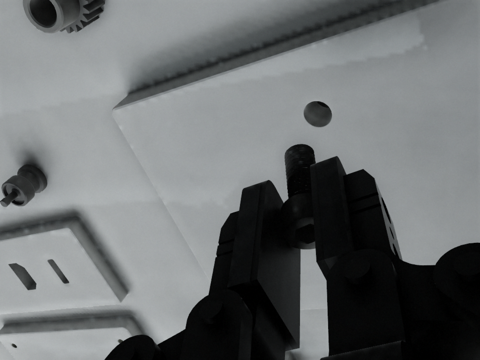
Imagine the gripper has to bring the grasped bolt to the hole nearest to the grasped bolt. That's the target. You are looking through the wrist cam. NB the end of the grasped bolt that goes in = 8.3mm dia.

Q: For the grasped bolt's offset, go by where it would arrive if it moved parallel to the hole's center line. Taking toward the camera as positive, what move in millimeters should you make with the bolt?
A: -2 mm
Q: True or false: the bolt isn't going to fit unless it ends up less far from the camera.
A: False
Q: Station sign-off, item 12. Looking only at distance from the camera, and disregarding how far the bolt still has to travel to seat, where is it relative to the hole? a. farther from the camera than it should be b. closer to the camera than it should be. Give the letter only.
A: b
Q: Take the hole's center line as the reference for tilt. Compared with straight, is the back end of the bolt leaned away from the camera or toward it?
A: Away from the camera
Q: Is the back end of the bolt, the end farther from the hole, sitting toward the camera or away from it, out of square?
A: Away from it
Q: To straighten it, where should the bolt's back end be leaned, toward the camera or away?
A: It should be leaned toward the camera.
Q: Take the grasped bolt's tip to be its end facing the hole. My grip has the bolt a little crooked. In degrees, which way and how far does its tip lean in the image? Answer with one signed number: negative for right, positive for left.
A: 23°
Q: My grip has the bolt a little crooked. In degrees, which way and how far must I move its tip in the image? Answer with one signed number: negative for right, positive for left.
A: -23°
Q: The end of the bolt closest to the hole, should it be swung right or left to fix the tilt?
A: It should be swung right.
